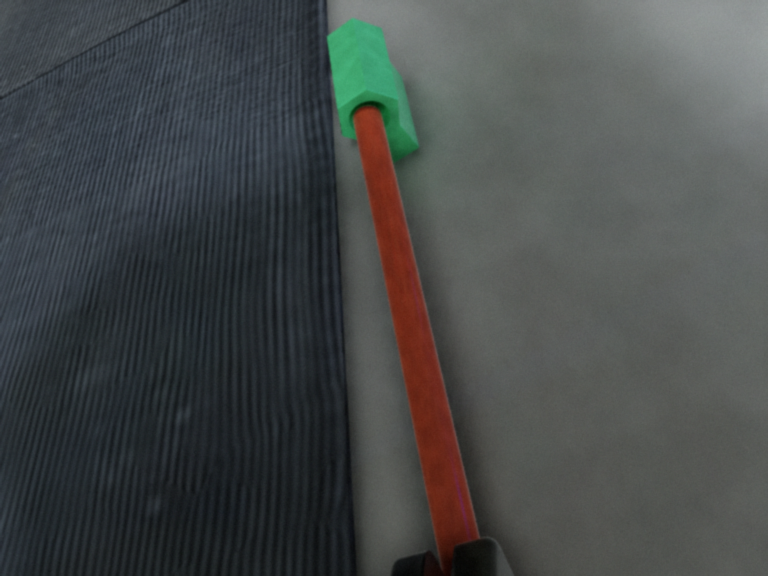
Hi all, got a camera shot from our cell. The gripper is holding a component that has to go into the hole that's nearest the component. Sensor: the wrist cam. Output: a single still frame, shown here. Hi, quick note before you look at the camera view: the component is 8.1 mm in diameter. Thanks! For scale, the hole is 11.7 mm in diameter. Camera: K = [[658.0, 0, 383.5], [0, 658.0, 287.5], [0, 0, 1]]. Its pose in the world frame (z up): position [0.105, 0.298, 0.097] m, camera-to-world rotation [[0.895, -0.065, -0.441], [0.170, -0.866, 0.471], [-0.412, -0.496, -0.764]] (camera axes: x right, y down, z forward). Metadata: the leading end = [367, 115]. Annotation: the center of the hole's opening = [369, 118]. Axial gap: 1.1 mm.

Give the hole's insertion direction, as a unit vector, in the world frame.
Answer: [-0.33, 0.94, 0.00]
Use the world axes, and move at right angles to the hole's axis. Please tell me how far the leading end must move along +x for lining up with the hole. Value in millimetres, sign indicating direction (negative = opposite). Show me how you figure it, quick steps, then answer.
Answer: Move right ≈ 0.6 mm, along [0.90, 0.31, -0.30]
Move farther from the camera ≈ 1.9 mm, along [-0.28, -0.10, -0.96]
x: 0.6 × 0.9 + 1.9 × -0.28 = 0.0 mm
Answer: 0.0
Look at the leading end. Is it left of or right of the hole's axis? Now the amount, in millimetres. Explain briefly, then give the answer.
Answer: Leading end at [367, 115], hole at [369, 118]
Gap along the axis ≈ 1.1 mm
Pushed straight in, it lands at [366, 113]
Its miss has a component of 2.2 px left
Scale that way ≈ 3.57 px/mm
Offset = 2.2 / 3.57 = 0.6 mm
Answer: Left, 0.6 mm
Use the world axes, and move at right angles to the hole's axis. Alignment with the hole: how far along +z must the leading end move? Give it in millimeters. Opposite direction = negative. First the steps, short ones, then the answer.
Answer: Move right ≈ 0.6 mm, along [0.90, 0.31, -0.30]
Move farther from the camera ≈ 1.9 mm, along [-0.28, -0.10, -0.96]
z: 0.6 × -0.3 + 1.9 × -0.96 = -2.0 mm
Answer: -2.0
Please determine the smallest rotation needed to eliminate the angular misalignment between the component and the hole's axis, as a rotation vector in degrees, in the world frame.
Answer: [-4, -1, 0]
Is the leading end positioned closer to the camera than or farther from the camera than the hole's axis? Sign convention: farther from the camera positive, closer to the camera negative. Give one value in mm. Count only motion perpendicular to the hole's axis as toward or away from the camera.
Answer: -1.9
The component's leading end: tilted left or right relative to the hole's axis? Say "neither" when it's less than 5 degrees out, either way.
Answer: neither
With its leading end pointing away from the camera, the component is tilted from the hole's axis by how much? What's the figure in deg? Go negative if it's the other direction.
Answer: -4
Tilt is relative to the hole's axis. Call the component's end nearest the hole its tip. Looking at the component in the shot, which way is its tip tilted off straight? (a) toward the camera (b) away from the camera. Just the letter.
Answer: a
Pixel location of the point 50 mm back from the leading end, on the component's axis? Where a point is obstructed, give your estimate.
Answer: [398, 260]
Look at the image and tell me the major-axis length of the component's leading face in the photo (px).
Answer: 29 px
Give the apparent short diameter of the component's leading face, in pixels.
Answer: 22 px
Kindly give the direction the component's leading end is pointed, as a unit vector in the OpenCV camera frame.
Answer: [-0.16, -0.83, 0.53]
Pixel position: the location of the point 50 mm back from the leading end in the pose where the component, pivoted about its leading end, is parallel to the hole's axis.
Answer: [392, 253]
